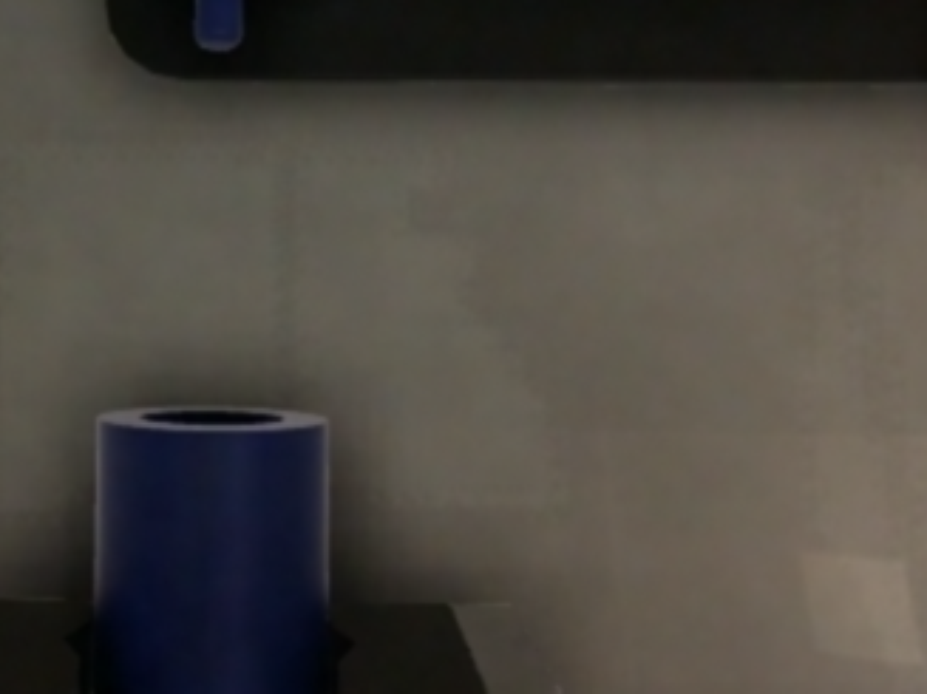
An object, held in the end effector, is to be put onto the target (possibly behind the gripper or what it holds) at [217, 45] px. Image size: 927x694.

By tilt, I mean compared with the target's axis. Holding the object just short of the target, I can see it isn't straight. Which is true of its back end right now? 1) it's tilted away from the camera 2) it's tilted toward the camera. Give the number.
1

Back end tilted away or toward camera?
away
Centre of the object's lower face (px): [212, 417]
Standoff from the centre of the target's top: 0.0324 m
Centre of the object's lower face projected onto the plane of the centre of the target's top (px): [214, 45]
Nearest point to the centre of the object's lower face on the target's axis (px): [216, 417]
